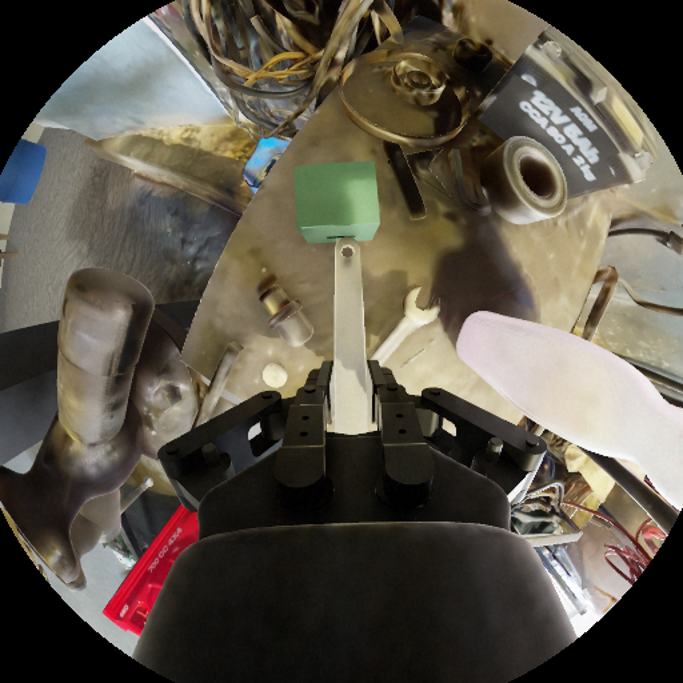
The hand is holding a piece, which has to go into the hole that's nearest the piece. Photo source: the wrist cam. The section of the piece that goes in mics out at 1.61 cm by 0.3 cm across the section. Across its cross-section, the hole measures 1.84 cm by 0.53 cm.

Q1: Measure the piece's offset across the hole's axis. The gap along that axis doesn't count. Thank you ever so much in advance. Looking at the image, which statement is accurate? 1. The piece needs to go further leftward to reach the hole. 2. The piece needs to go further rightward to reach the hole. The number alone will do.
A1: 1
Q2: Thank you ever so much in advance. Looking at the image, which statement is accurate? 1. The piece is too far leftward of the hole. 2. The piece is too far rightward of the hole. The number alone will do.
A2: 2
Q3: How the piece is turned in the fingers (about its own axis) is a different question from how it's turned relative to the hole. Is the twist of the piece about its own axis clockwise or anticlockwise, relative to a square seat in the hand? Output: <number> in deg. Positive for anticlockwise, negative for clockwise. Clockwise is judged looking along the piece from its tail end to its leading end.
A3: -1
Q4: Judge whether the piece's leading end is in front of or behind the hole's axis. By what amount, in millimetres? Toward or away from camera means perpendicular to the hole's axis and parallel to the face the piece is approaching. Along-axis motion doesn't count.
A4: Unclear from this view: somewhere between 8.0 mm in front and 10.0 mm behind. A closer look or another angle would help.
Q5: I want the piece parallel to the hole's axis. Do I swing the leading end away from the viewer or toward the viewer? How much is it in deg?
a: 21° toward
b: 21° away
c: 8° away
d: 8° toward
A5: d
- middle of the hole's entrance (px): [341, 236]
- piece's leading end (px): [347, 236]
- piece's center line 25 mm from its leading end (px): [348, 276]
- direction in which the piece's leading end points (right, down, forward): [-0.02, -1.00, -0.05]
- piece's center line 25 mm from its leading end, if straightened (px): [349, 277]
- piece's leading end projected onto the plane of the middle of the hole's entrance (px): [346, 235]
